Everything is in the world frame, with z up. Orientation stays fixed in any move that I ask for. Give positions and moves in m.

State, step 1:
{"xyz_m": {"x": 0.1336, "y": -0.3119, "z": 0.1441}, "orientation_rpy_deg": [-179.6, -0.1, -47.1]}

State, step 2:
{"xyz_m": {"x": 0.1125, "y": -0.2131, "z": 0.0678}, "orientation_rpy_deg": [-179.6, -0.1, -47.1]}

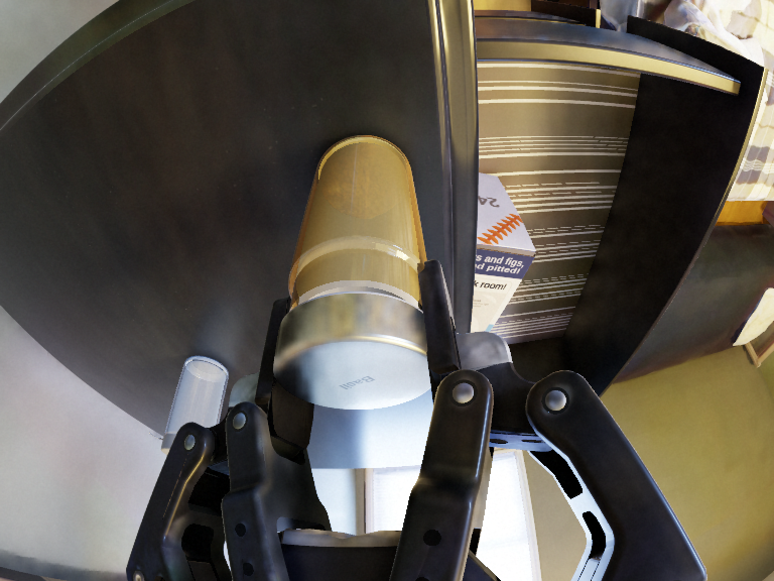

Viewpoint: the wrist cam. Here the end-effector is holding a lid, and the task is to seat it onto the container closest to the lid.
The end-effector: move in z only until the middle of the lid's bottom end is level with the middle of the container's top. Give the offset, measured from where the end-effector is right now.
{"x": 0.0000, "y": 0.0000, "z": -0.0127}

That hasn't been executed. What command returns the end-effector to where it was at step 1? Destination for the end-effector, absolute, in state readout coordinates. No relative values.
{"x": 0.1336, "y": -0.3119, "z": 0.1441}
